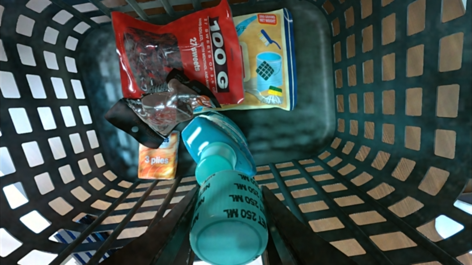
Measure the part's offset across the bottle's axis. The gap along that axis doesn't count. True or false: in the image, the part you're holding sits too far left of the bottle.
False
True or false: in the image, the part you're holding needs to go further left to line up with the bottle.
True
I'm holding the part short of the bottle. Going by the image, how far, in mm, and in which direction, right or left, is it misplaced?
10.5 mm, right
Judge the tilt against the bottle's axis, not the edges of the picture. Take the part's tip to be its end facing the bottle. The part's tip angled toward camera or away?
toward
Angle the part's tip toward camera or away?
away
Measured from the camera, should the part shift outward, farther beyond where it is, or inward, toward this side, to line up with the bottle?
Inward
